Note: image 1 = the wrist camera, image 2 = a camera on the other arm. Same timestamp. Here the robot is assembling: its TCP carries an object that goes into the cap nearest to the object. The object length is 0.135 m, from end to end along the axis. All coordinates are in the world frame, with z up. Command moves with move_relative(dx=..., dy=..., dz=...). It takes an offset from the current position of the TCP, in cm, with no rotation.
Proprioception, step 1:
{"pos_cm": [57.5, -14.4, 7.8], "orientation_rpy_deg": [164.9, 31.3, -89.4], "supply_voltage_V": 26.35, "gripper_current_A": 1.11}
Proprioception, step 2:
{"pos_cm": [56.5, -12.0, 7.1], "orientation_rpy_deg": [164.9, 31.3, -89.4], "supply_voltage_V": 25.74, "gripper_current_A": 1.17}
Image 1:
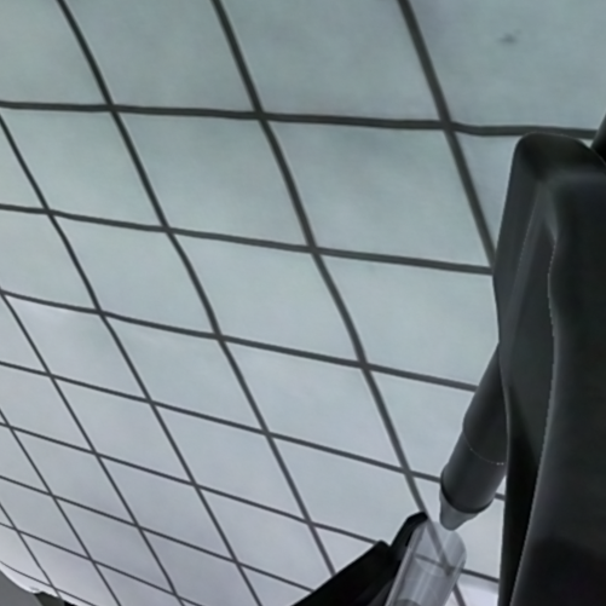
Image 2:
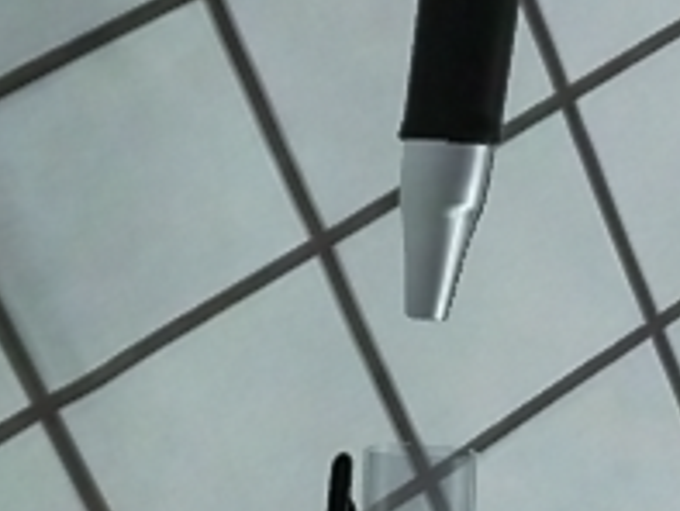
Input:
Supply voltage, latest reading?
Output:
25.74 V
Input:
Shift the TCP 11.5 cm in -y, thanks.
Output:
move_relative(dx=0.0, dy=-11.5, dz=0.0)
